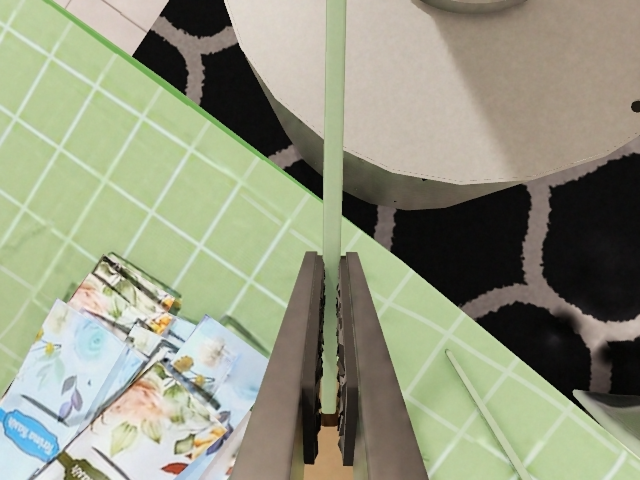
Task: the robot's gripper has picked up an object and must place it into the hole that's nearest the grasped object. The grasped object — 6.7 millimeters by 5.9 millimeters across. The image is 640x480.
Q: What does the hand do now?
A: Tilt the object's tail end 5.5° to the left, pivoting on its leading end. Move the object 2.6 mm nearer to the camera. Then push it straight in.

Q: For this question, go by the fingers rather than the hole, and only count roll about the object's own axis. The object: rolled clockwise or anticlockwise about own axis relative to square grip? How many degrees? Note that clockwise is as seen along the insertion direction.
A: clockwise, 0.1°

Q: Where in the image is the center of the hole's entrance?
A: (329, 417)

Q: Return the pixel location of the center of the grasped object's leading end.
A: (328, 408)

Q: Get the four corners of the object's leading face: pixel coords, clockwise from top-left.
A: (321, 402), (335, 402), (335, 415), (321, 414)

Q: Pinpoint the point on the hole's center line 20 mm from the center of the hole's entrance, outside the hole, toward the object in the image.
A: (325, 391)

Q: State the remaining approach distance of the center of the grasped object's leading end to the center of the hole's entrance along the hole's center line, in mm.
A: 2.7 mm

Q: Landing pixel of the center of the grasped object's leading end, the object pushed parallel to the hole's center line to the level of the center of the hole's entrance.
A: (329, 411)

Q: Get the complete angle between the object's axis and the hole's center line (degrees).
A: 5.7°
